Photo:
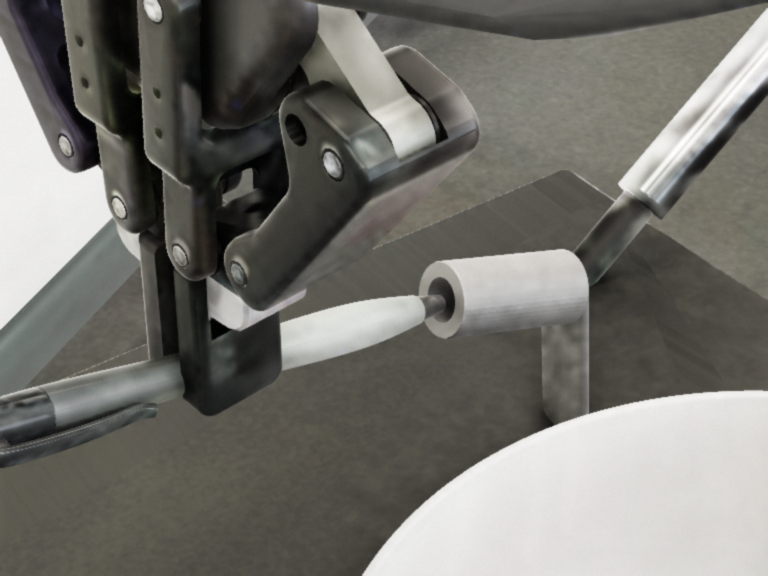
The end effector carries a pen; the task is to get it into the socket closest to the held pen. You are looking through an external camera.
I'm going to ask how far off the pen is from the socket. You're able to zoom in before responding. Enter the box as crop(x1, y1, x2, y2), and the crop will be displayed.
crop(300, 220, 470, 390)
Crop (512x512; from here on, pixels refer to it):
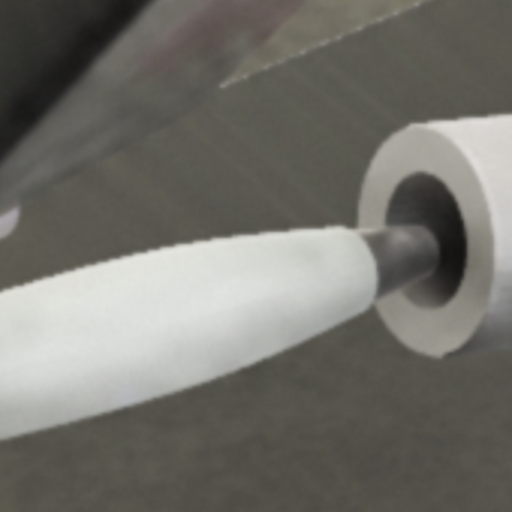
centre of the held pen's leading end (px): (423, 249)
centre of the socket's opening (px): (425, 240)
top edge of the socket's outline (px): (417, 171)
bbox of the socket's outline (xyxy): [384, 171, 466, 309]
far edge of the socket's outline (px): (384, 245)
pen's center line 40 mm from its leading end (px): (42, 354)
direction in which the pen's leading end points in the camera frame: [0.72, -0.19, 0.67]
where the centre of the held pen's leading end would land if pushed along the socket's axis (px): (436, 248)
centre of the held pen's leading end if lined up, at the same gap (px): (412, 242)
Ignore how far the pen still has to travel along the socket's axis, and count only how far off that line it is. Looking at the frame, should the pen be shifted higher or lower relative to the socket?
Higher
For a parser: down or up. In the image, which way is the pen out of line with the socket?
down
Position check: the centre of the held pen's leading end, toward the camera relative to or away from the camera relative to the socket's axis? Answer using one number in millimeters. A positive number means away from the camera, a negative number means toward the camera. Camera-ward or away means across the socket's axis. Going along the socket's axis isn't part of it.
-1
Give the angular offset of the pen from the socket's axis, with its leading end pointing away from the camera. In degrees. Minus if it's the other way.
+8
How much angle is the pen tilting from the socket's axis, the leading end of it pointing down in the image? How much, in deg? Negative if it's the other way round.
-7
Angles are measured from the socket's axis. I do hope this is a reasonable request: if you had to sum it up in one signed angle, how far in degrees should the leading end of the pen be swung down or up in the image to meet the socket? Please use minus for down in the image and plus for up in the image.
-7°
